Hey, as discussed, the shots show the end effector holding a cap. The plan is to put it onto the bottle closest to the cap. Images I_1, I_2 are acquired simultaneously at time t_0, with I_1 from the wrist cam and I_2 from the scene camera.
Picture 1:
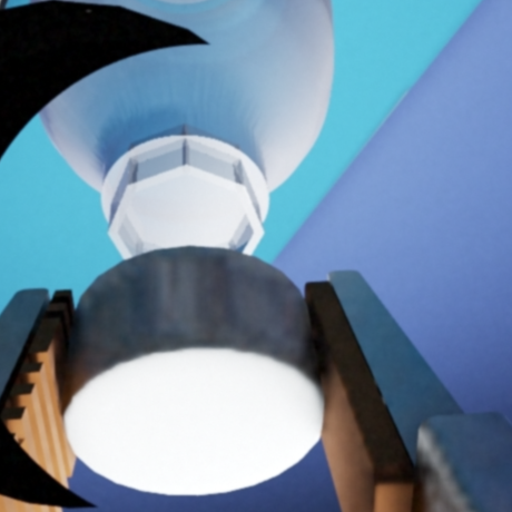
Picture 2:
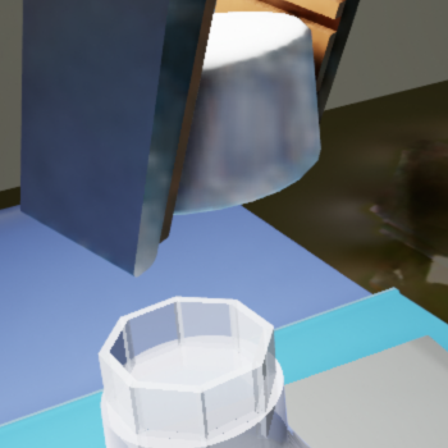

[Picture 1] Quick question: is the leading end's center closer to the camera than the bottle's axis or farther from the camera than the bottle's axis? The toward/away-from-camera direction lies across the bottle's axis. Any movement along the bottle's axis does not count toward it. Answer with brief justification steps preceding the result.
Picture 1: leading end at x=192, y=328, bottle at x=187, y=233
Picture 2: leading end at x=197, y=169, bottle at x=186, y=339
Let g be the gap along the axis, d the offset away from picture 1's camera, and s the offset to the right in picture 1
s ≈ 0.4 mm
In picture 1 it looks 12.0 mm out along the axis: 0.61 g + 0.79 d = 12.0
In picture 2 it looks 3.7 mm across the axis (right is positive): -0.77 d - 0.64 s = 3.7
Solving: g = 26.3 mm, d = -5.1 mm
=> Closer
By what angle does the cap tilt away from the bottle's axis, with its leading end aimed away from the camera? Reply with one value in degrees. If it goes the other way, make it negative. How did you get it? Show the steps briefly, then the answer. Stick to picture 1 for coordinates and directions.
Leading end at x=192, y=328
10 mm back along its center line: x=194, y=391
If it were straight, that would be at x=194, y=388
The difference has a component of 2.6 px farther from the camera
At about 5.38 px/mm, that's 2.6 / 5.38 = 0.5 mm
Its rear end leans asin(0.5 / 10) = 3° that way, so its leading end points closer to the camera
=> -3
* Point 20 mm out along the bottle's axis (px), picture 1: x=189, y=322
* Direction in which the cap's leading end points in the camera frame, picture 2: [0.14, 0.90, 0.40]
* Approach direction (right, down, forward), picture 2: [0.10, 0.90, 0.43]
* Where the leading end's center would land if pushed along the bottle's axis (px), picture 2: x=215, y=350
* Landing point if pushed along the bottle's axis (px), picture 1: x=189, y=206
